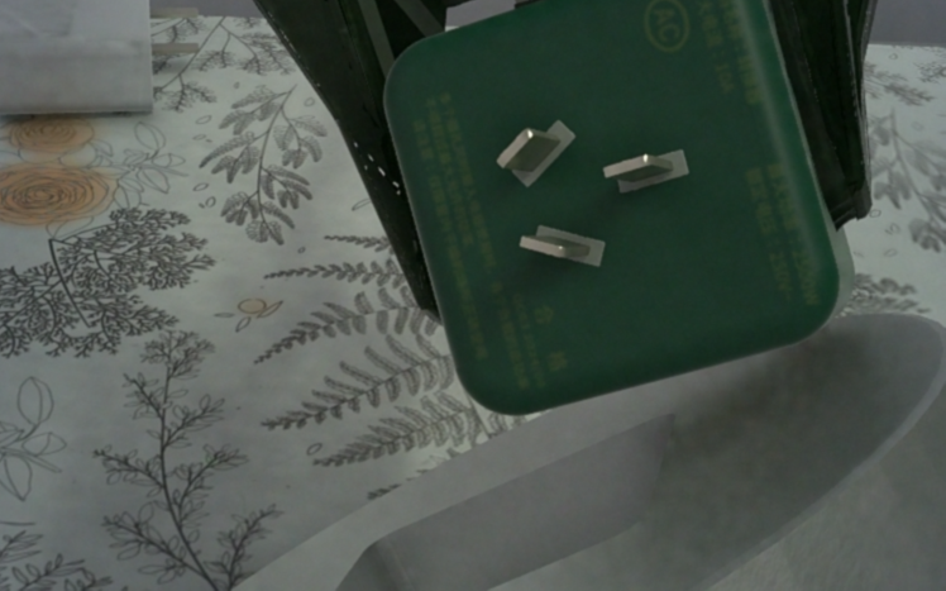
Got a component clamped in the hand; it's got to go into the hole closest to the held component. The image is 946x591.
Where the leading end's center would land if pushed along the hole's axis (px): (704, 415)
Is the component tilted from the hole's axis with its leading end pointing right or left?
Left
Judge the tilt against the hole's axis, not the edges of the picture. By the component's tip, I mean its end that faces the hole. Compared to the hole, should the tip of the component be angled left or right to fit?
Right.
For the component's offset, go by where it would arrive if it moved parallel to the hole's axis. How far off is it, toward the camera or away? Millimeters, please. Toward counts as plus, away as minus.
-7.6 mm
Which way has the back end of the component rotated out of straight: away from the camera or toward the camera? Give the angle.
Away from the camera, 8°
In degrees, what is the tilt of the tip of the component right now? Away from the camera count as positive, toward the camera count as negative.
-8°
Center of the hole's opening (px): (488, 534)
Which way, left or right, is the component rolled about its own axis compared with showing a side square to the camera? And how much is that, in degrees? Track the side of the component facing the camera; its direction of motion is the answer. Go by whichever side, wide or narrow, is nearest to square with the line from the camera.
Left, 9°
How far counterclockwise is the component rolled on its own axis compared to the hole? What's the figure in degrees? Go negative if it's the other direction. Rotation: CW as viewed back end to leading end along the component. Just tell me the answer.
0
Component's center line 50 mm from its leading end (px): (596, 63)
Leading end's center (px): (681, 368)
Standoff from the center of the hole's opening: 8.2 mm
